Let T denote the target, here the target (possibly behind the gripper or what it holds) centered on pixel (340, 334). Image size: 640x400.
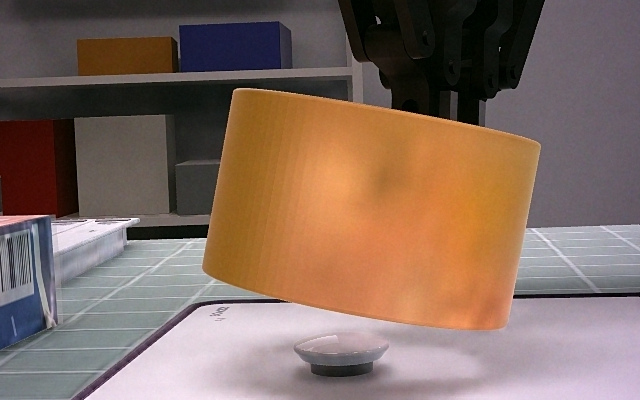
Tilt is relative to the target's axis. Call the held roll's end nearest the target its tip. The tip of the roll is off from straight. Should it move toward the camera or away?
away
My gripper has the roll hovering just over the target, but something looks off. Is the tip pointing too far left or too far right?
Too far left.
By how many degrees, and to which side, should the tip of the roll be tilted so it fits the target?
12.2° to the right
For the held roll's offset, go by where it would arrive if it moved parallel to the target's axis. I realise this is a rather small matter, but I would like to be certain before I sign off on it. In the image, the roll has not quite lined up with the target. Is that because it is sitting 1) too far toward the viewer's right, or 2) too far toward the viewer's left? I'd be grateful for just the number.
1
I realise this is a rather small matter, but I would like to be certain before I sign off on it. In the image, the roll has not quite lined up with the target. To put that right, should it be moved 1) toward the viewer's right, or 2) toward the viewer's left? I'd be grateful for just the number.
2
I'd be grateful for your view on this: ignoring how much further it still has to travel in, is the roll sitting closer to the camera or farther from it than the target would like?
farther
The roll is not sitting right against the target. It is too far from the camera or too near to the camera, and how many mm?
Too far from the camera, by 3.4 mm.
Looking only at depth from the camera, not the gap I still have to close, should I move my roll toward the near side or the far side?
Toward the near side.
